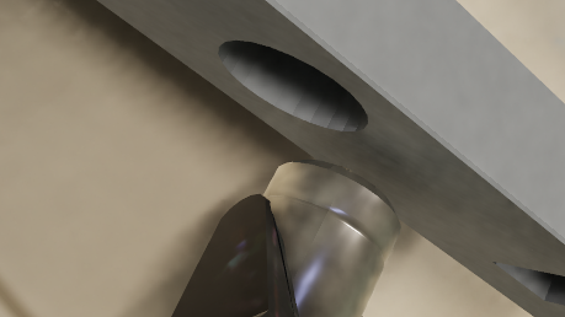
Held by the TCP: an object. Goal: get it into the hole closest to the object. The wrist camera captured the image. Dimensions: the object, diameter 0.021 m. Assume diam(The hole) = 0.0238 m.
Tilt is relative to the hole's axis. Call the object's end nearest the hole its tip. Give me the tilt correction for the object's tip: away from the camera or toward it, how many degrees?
Toward the camera, 8.6°

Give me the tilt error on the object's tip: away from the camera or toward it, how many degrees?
Away from the camera, 8.6°

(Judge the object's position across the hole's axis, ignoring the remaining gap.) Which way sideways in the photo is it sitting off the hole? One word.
right

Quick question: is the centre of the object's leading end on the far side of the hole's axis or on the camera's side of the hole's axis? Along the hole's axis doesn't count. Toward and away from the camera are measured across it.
far side
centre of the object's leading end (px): [342, 191]
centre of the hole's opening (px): [291, 88]
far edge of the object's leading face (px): [329, 210]
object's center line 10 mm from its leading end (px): [314, 246]
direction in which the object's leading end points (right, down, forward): [0.45, -0.79, 0.41]
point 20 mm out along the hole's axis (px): [226, 210]
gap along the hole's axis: 7.1 mm
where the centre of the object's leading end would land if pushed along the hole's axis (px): [361, 152]
